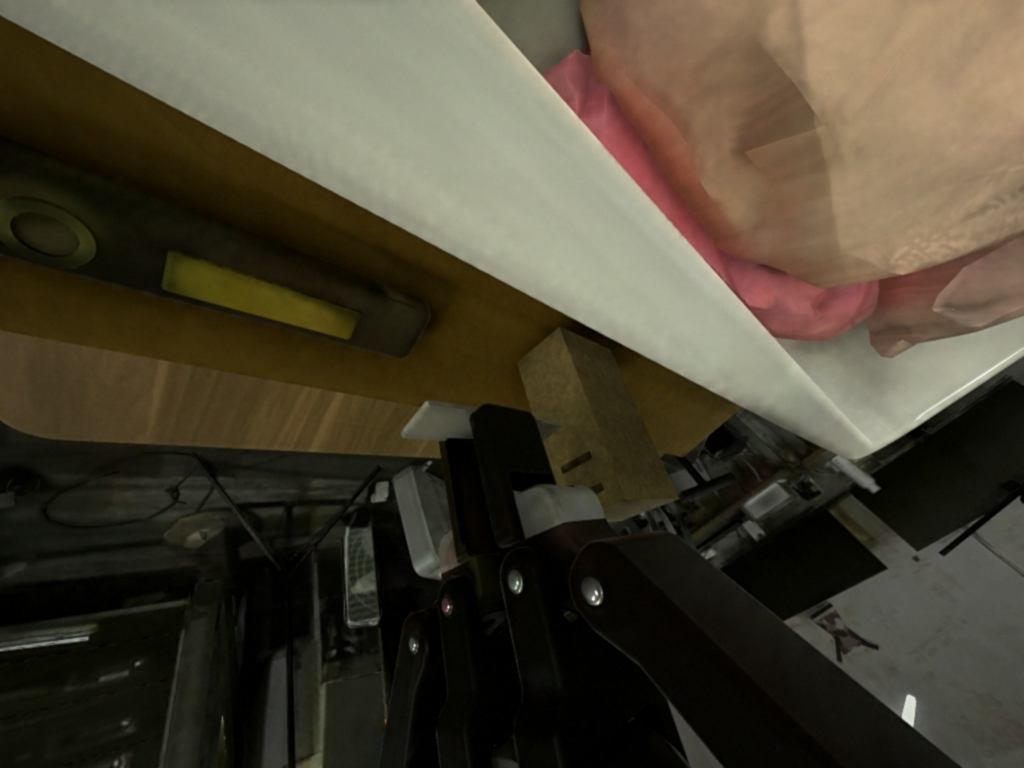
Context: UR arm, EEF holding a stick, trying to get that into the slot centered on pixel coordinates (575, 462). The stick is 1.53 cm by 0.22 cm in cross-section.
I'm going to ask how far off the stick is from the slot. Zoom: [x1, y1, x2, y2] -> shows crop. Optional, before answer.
[370, 250, 660, 540]
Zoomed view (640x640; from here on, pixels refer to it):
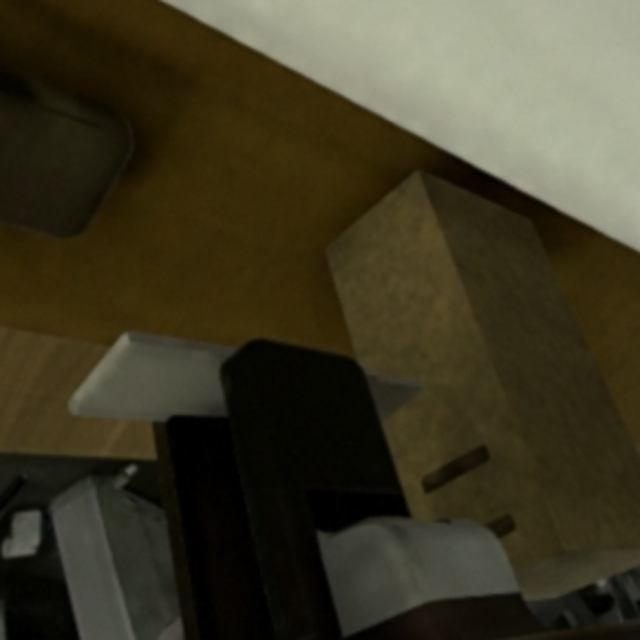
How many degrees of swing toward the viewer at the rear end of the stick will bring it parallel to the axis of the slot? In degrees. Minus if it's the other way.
-1
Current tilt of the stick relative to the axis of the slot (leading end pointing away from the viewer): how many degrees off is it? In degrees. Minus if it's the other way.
1
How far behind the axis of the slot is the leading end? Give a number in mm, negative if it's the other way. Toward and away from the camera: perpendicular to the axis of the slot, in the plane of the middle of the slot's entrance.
-3.5
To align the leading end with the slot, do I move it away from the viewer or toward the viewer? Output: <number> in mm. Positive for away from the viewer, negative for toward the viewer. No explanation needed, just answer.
3.5
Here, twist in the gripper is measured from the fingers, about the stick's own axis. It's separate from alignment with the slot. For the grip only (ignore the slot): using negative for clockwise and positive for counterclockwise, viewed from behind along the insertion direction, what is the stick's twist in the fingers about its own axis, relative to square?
7°
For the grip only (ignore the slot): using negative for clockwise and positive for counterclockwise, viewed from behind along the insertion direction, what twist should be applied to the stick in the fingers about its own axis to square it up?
-7°
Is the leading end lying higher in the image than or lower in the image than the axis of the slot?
Higher
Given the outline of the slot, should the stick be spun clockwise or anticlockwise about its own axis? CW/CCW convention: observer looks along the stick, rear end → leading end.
Clockwise
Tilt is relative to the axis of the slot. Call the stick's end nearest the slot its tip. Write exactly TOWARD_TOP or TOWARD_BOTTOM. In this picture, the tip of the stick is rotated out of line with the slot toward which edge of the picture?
TOWARD_TOP
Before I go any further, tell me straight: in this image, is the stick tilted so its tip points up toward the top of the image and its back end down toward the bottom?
Yes
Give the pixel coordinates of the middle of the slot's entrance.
[454, 469]
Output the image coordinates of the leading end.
[398, 404]
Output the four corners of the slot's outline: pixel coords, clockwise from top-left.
[419, 478], [485, 442], [491, 460], [425, 495]
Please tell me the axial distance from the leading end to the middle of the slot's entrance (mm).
21.0 mm
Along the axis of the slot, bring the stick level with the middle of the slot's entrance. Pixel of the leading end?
[475, 417]
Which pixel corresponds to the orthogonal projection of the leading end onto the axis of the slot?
[376, 462]
